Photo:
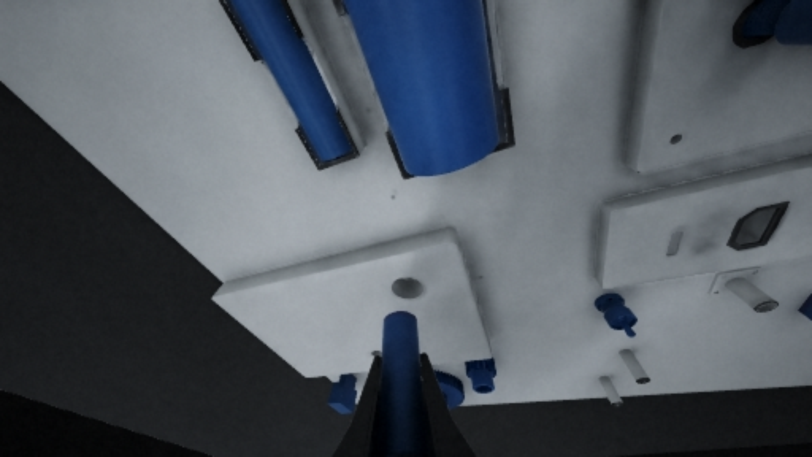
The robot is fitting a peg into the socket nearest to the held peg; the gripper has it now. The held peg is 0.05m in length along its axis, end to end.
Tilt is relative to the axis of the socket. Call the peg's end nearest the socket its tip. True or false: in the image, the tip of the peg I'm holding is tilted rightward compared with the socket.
False
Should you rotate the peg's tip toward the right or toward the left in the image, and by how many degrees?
Toward the right, 7°
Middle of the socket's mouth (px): (407,288)
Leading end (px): (400,320)
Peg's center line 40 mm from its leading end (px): (403,423)
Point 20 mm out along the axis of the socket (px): (404,321)
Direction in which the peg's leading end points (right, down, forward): [-0.04, -0.57, 0.82]
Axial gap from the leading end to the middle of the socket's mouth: 19.7 mm
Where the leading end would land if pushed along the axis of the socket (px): (403,288)
